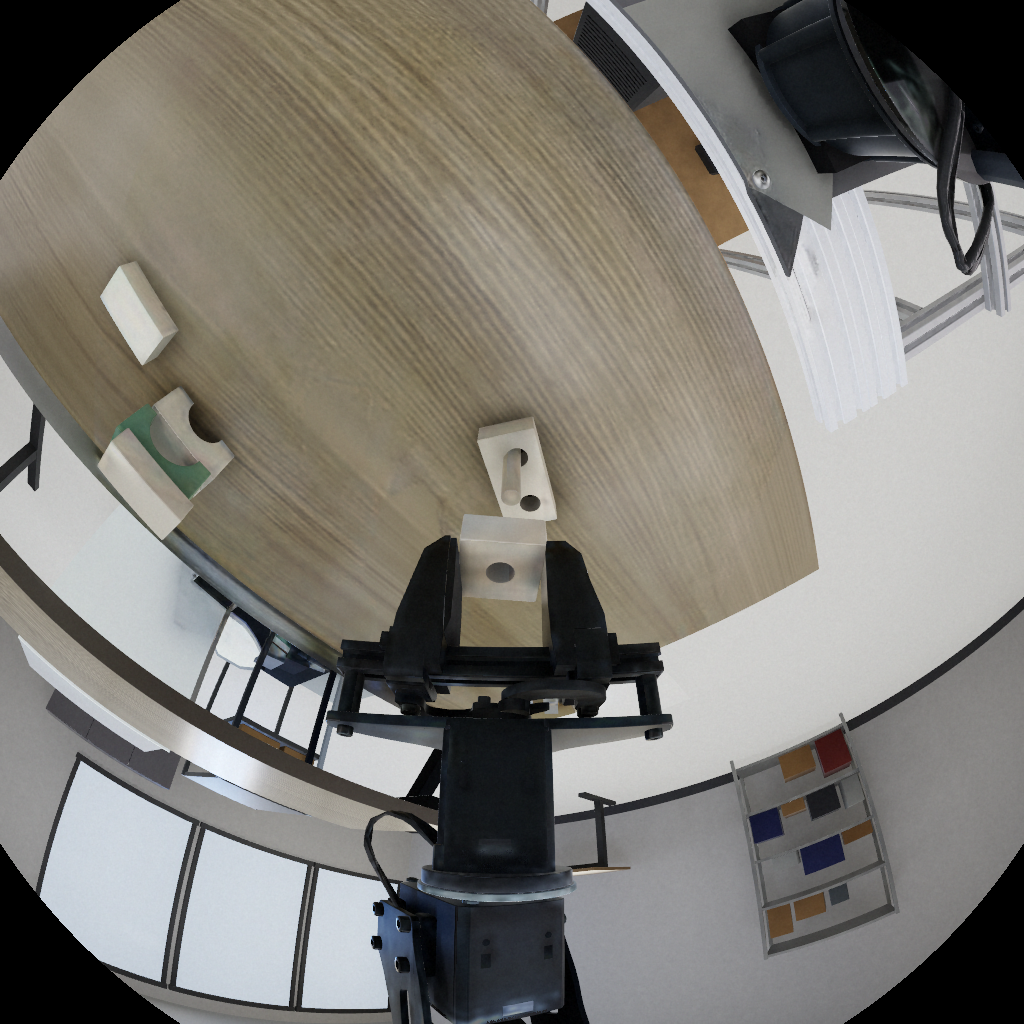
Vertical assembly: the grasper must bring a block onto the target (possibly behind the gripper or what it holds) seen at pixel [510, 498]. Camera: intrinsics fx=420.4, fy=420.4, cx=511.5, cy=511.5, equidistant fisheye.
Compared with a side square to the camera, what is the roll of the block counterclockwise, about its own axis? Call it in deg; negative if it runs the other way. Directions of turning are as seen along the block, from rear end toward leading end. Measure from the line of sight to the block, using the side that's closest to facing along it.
-3

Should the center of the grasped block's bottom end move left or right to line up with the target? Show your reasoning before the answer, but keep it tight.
Leading end at [501, 546], target at [510, 498]
Gap along the axis ≈ 32.3 mm
Pushed straight on, it lands at [503, 497]
Its miss has a component of 7.0 px left
Scale that way ≈ 2.23 px/mm
Offset = 7.0 / 2.23 = 3.1 mm
=> Right

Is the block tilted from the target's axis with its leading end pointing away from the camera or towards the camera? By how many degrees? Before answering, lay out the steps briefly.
If it were straight, the block would be seen about 43° from end-on
It's seen about 41° from end-on
Its rear end leans 43 - 41 = 2° towards the camera, so its leading end points away from the camera
=> Away, 2°
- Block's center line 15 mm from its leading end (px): [500, 573]
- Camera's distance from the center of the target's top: 18.8 cm
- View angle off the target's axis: 36°
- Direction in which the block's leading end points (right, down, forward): [0.00, -0.59, 0.81]
